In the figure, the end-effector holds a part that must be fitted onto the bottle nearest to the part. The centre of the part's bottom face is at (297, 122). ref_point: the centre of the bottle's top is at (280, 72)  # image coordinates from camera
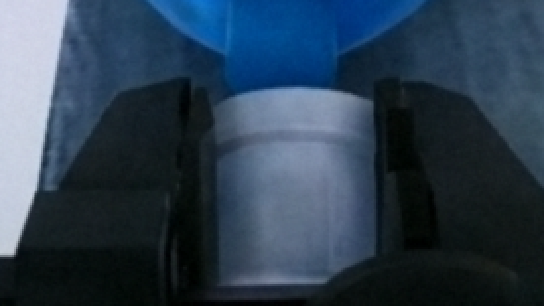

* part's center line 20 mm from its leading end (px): (296, 267)
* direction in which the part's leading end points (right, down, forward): [-0.01, -0.90, 0.44]
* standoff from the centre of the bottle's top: 8 mm
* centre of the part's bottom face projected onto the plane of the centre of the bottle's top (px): (297, 80)

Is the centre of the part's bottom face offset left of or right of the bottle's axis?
right

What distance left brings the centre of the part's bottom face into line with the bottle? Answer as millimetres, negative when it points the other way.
2

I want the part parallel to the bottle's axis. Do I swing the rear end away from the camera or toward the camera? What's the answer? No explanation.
toward

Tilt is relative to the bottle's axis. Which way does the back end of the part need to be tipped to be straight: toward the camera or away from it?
The back end needs to be tipped toward the camera.

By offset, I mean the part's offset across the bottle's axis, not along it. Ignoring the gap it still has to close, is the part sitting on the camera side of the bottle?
No

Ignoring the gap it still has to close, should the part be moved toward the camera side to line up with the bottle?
Yes
